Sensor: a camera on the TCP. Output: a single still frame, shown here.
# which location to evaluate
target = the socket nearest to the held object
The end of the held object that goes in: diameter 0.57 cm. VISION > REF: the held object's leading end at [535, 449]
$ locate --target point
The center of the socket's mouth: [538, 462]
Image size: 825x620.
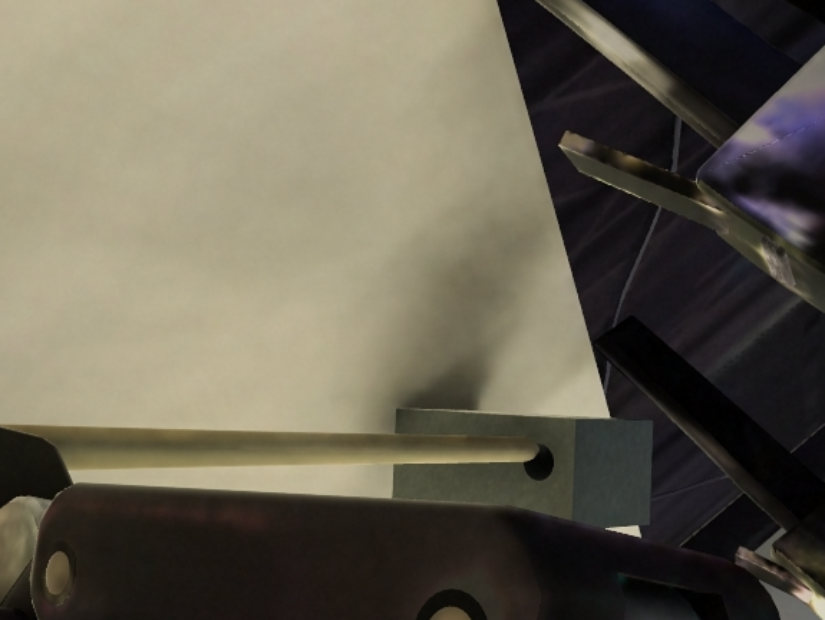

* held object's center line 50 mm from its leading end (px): [417, 448]
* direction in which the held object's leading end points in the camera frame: [0.59, 0.07, 0.80]
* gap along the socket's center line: 0.7 mm
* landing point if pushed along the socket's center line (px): [537, 449]

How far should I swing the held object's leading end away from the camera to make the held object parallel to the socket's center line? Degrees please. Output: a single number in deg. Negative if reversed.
-8

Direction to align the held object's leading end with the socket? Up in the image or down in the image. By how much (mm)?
down, 3.0 mm

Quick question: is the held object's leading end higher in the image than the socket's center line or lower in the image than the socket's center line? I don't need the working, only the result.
higher
